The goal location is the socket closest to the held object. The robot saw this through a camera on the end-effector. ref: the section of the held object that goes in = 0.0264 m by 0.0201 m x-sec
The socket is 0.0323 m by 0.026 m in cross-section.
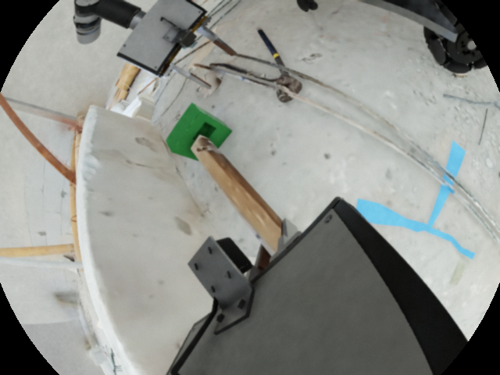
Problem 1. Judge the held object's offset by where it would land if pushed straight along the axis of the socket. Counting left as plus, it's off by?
15 mm
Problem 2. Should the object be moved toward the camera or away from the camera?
toward the camera
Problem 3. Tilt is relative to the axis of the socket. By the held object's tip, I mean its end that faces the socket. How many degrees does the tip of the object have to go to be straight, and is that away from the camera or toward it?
2.8°, toward the camera
